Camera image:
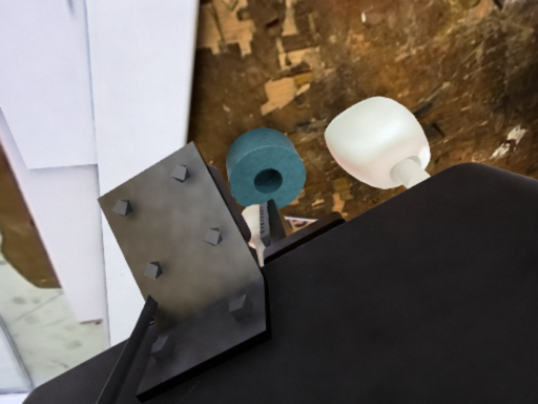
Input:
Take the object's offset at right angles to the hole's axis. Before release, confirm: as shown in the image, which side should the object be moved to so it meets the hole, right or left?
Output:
Right
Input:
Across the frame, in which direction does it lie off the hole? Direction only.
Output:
left
